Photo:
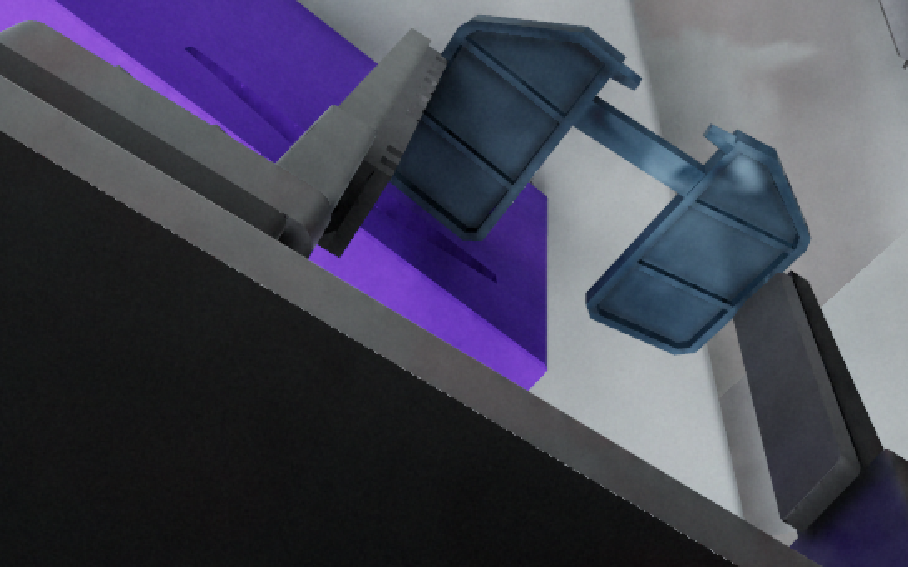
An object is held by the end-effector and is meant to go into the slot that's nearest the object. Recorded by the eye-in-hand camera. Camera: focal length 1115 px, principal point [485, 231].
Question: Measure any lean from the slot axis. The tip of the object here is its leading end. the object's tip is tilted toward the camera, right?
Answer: no

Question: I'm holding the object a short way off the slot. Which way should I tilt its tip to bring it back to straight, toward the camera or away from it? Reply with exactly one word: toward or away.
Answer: toward

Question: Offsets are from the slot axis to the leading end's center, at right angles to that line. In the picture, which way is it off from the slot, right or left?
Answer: right

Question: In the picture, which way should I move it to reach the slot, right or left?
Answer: left

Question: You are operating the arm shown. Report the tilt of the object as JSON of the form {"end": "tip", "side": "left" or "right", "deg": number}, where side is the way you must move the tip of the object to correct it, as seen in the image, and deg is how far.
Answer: {"end": "tip", "side": "left", "deg": 3}
